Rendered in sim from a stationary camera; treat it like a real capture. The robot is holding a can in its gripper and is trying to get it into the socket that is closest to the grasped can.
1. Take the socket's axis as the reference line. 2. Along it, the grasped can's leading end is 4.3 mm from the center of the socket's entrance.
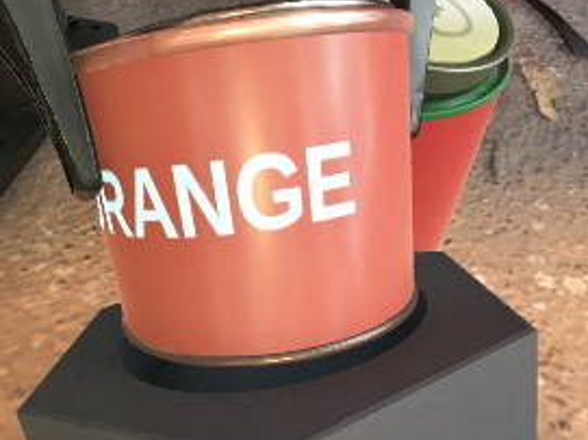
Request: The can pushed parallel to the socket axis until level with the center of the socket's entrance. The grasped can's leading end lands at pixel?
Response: (271, 314)
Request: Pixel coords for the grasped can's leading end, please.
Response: (268, 300)
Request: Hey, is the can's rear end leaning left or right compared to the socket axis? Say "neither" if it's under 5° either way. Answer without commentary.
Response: neither
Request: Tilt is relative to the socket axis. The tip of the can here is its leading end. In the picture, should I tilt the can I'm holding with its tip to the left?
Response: No
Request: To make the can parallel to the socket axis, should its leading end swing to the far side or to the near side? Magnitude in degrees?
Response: 1° to the near side
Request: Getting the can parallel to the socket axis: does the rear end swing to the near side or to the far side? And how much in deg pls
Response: 1° to the far side
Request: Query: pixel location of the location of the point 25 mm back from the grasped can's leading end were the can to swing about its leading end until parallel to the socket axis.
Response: (252, 211)
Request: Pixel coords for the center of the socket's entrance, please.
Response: (269, 315)
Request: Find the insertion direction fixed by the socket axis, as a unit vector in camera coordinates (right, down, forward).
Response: [0.17, 0.92, 0.36]
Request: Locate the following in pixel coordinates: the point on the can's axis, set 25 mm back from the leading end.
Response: (257, 211)
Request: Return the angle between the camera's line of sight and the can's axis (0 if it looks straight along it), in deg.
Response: 70
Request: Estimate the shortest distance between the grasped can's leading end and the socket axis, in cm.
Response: 0.05
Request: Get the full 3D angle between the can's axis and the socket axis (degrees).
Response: 4
